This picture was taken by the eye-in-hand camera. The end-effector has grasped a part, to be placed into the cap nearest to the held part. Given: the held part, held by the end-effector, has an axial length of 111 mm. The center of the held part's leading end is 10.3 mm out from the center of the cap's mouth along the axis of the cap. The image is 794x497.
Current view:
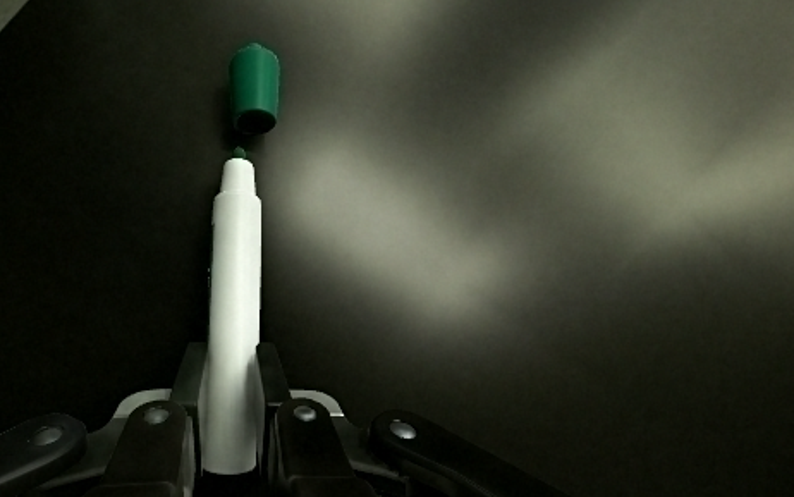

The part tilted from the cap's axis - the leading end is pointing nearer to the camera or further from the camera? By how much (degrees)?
Further, 6.1°

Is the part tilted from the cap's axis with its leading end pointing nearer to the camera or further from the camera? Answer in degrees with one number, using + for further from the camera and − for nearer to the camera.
6.1

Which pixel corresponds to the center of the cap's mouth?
[254, 123]

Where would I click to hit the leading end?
[239, 149]

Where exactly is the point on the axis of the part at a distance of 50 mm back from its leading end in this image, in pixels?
[234, 279]

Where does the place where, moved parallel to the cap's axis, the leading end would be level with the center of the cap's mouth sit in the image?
[239, 123]

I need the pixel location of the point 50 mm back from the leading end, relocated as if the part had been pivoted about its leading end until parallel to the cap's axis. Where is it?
[235, 282]

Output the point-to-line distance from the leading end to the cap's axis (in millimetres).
5 mm
